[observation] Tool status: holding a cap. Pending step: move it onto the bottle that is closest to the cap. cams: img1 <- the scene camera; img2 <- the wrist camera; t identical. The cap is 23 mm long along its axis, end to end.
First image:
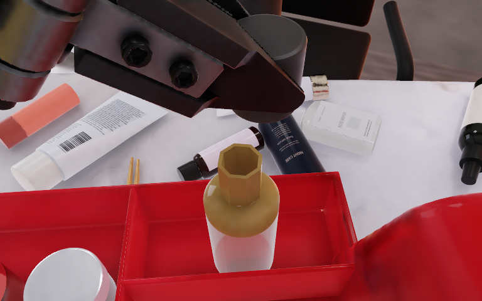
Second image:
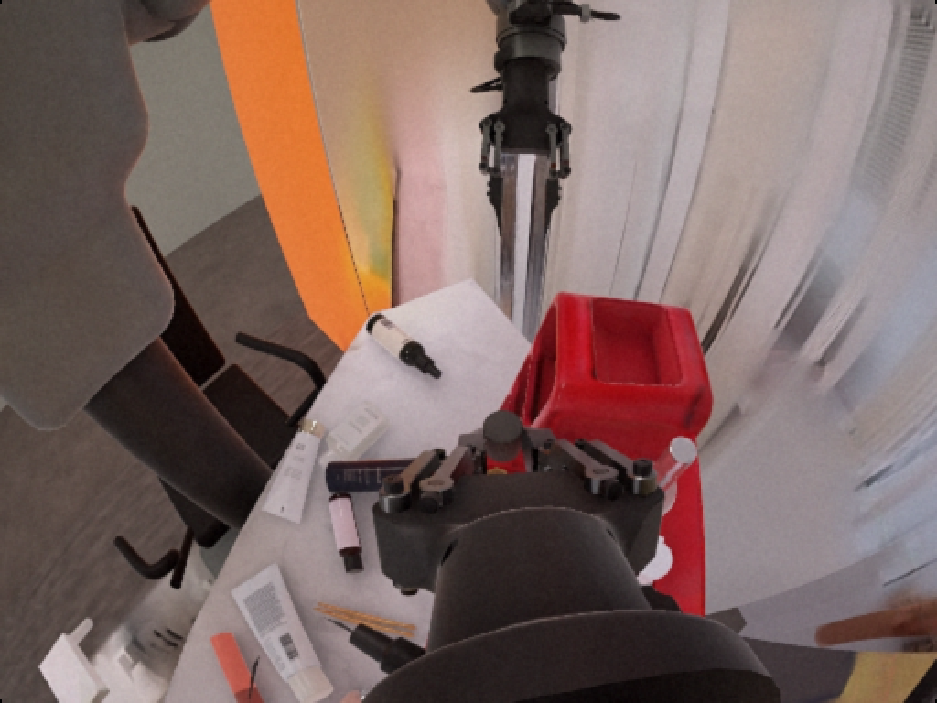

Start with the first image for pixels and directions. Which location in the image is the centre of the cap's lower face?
x=262, y=99

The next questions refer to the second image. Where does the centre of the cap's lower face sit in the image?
x=502, y=446

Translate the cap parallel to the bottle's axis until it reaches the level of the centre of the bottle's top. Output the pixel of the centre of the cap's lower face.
x=501, y=469

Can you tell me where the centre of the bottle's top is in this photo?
x=496, y=479

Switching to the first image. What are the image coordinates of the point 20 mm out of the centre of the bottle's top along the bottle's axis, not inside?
x=238, y=124

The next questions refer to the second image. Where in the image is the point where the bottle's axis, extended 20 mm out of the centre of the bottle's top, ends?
x=497, y=467

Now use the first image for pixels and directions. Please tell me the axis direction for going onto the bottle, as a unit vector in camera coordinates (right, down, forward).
[0.02, 0.62, 0.78]

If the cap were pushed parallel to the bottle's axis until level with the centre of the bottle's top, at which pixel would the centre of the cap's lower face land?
x=260, y=162

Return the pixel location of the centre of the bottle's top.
x=239, y=160

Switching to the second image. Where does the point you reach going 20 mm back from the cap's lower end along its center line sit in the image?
x=502, y=429

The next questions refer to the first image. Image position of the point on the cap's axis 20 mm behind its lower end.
x=265, y=44

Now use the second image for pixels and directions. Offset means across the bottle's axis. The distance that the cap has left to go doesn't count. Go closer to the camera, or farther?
Closer.

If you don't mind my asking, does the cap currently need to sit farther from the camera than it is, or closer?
closer

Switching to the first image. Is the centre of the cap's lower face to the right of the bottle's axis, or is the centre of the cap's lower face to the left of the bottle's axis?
Right
